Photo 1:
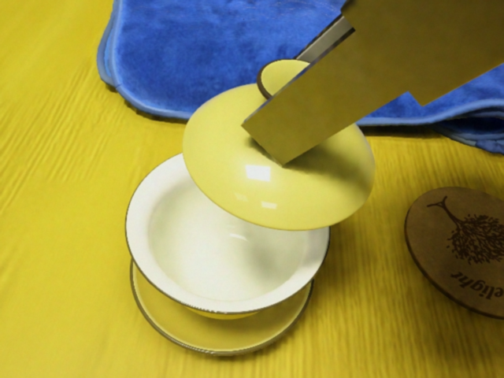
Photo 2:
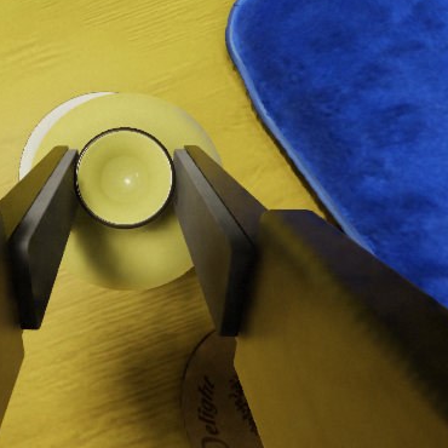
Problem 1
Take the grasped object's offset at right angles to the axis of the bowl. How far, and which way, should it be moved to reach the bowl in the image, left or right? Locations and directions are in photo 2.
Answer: 12 mm left

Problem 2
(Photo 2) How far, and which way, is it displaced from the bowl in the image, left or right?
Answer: 12 mm right

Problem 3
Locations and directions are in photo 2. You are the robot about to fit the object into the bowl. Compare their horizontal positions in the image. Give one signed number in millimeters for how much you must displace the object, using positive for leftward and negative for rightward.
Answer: +12 mm

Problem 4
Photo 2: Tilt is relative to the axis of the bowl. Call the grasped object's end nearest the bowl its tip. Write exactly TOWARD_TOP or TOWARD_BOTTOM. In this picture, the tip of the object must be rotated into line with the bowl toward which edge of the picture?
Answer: TOWARD_BOTTOM

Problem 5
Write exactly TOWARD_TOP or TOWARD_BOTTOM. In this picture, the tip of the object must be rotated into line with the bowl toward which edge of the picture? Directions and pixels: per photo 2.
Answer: TOWARD_BOTTOM

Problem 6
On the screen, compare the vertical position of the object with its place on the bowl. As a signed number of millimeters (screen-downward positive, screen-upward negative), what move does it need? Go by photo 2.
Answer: -13 mm

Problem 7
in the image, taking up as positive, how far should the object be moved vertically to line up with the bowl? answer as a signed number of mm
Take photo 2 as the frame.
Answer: +13 mm

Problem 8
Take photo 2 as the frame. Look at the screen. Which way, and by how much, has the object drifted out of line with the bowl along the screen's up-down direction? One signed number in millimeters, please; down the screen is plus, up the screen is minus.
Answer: +13 mm
